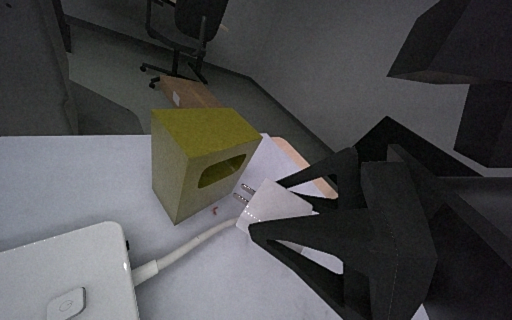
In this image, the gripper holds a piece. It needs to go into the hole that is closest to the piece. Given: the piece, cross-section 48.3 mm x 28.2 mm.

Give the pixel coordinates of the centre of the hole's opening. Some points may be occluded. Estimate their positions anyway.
(224, 170)
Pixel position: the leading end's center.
(237, 189)
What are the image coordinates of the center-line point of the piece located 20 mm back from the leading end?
(255, 201)
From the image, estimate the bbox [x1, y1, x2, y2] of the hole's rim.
[197, 153, 246, 188]
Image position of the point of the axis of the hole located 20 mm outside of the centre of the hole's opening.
(237, 186)
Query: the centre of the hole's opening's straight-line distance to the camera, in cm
14.2 cm
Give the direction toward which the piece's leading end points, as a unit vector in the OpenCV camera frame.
[-0.84, -0.51, 0.16]
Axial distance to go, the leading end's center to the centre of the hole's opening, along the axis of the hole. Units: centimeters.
2.12 cm
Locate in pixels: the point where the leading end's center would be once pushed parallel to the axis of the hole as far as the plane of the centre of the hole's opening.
(223, 172)
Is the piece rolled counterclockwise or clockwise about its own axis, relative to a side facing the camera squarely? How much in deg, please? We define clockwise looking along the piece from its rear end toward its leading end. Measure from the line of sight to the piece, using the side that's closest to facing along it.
34.7 degrees clockwise
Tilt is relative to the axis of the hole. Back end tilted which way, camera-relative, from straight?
Away from the camera.
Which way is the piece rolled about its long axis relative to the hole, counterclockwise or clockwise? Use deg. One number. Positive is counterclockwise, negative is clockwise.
+5.8
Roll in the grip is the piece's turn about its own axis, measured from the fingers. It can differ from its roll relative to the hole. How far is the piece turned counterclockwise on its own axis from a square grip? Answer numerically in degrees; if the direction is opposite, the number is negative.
+7.7
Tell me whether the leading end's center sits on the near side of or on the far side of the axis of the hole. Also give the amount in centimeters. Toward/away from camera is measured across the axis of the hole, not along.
Hard to tell from this view: somewhere between 0.40 cm to the near side and 0.60 cm to the far side. A closer look or another angle would help.
